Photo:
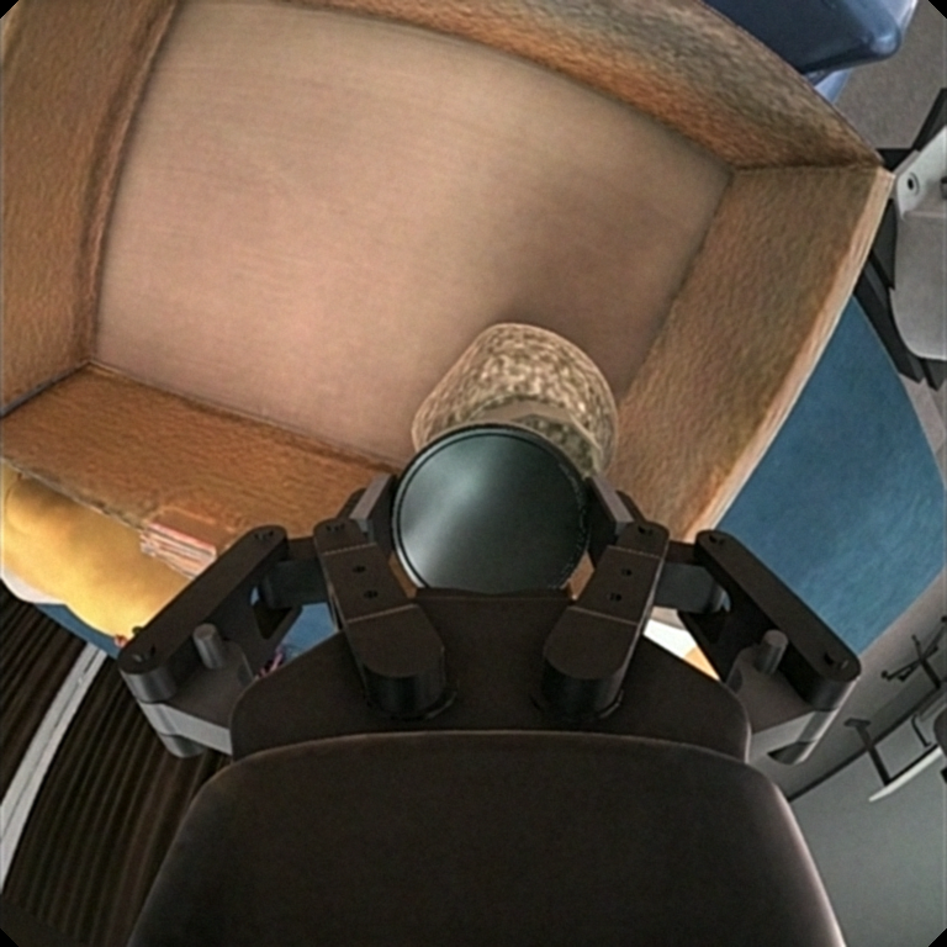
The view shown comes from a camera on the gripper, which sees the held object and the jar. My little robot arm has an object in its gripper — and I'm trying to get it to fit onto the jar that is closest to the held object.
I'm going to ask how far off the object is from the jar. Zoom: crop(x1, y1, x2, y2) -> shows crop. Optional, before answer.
crop(290, 300, 730, 740)
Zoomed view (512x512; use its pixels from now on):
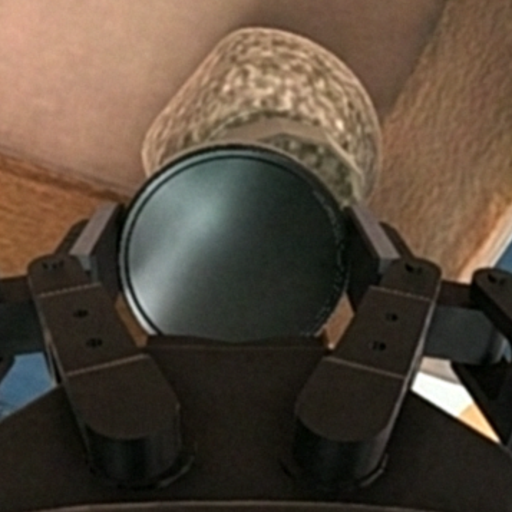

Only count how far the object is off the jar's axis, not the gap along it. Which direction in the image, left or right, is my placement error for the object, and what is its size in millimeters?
Left, 15.6 mm

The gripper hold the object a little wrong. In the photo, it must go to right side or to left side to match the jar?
Right side

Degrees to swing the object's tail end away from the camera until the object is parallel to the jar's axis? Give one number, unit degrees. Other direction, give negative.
+18
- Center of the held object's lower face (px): [232, 247]
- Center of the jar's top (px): [279, 217]
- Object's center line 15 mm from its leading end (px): [234, 263]
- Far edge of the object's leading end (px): [250, 342]
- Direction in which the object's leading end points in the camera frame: [0.02, -0.21, 0.98]
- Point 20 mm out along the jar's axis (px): [287, 254]
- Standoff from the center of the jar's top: 13.0 mm
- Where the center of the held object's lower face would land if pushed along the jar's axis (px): [230, 224]
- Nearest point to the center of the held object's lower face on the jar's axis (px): [284, 240]
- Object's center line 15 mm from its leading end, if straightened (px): [235, 278]
